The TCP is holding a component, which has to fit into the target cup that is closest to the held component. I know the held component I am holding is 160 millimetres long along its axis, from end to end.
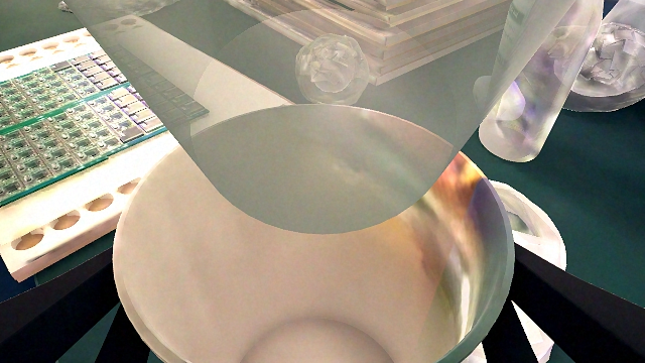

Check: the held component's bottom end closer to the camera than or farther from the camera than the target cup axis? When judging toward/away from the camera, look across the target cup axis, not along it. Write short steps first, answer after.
Bottom at (323, 107), target cup at (315, 206)
Gap along the axis ≈ 24.6 mm
Pushed straight in, it lands at (322, 196)
Its miss has a component of 9.7 px farther from the camera
Scale that way ≈ 3.05 px/mm
Offset = 9.7 / 3.05 = 3.2 mm
So: farther
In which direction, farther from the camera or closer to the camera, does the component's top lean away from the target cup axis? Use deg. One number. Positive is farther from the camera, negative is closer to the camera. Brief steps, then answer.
If it were straight, the component would be seen about 58° from end-on
It's seen about 34° from end-on
Its top leans 58 - 34 = 24° closer to the camera, so its bottom points farther from the camera
So: -24
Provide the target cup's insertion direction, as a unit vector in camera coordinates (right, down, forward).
[0.00, 0.74, 0.67]
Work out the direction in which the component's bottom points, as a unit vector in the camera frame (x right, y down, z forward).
[0.01, 0.41, 0.91]
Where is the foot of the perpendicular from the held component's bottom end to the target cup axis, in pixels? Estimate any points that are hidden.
(313, 116)
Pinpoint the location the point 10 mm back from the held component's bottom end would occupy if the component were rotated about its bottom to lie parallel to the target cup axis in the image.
(323, 59)
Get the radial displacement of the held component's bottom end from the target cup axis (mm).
3.7
